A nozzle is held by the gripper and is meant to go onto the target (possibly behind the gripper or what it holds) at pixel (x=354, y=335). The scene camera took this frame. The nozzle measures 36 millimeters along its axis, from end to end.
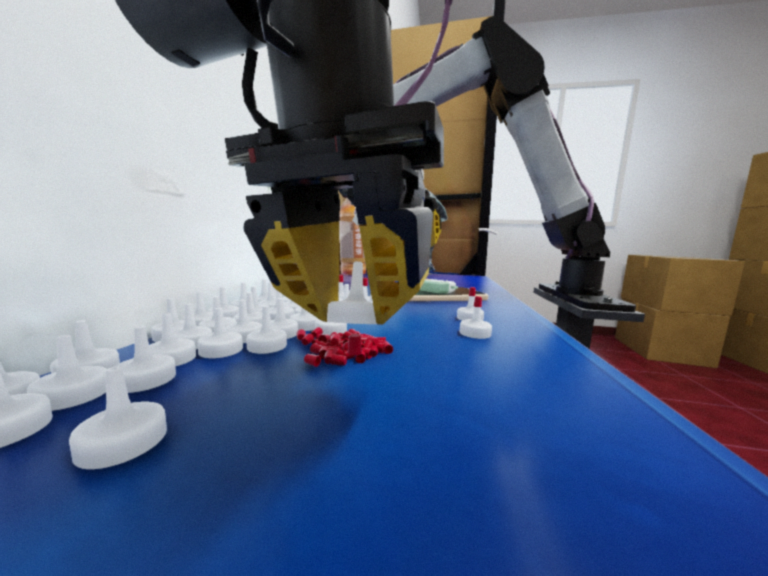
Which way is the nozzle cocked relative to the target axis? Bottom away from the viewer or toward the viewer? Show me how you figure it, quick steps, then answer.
If it were straight, the nozzle would be seen about 73° from end-on
It's seen about 88° from end-on
Its rear end leans 88 - 73 = 15° away from the viewer, so its bottom points toward the viewer
Final answer: Toward
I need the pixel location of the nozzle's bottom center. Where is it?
(354, 322)
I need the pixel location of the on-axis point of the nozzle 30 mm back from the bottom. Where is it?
(357, 272)
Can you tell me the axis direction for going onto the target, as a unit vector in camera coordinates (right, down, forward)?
[-0.03, 0.98, 0.17]
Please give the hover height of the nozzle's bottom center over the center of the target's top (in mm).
7.1 mm
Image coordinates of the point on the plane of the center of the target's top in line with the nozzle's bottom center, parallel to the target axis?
(354, 334)
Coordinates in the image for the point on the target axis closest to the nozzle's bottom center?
(355, 323)
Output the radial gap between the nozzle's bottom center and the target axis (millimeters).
2.0 mm
